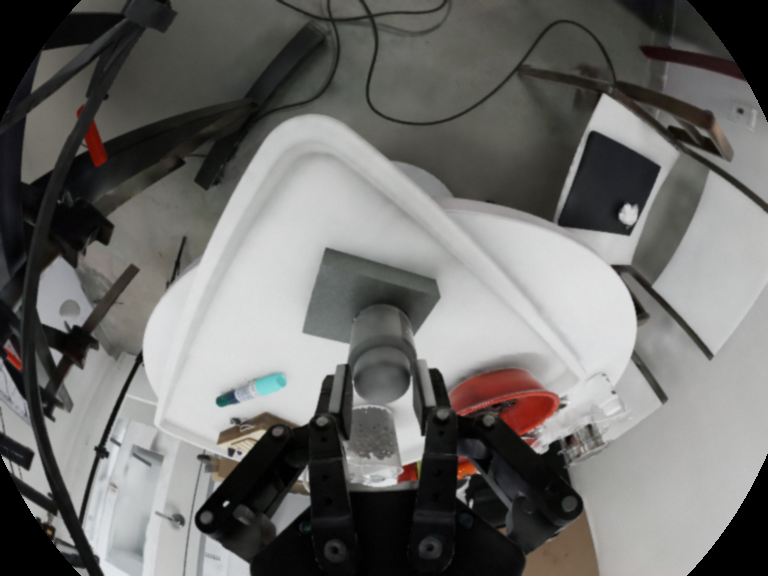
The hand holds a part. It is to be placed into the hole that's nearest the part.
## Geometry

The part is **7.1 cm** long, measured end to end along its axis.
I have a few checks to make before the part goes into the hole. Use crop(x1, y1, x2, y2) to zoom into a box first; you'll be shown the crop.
crop(290, 200, 520, 430)
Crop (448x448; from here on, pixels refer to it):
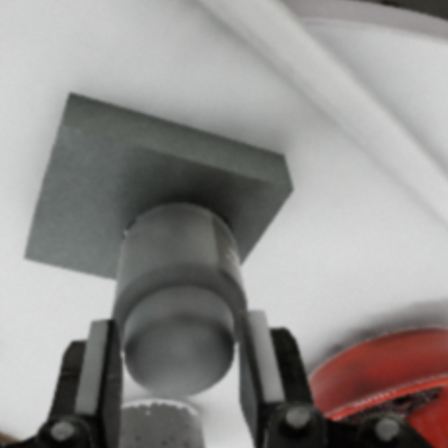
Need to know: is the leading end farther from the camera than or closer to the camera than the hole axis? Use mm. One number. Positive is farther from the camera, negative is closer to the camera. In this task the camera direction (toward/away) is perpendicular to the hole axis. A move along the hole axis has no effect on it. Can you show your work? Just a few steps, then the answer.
Leading end at (178, 251), hole at (178, 242)
Gap along the axis ≈ 7.9 mm
Pushed straight in, it lands at (177, 236)
Its miss has a component of 5.6 px closer to the camera
Scale that way ≈ 1.69 px/mm
Offset = 5.6 / 1.69 = 3.3 mm
=> -3.3
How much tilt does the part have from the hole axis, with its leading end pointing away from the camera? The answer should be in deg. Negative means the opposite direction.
24
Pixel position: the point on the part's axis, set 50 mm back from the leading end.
(179, 317)
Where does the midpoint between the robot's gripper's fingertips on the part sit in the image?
(179, 339)
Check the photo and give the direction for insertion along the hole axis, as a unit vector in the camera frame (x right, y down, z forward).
[-0.04, -0.64, 0.76]
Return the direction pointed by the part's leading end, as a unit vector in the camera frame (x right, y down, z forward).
[-0.01, -0.27, 0.96]
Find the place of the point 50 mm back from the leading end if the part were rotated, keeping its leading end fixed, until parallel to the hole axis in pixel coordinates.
(183, 363)
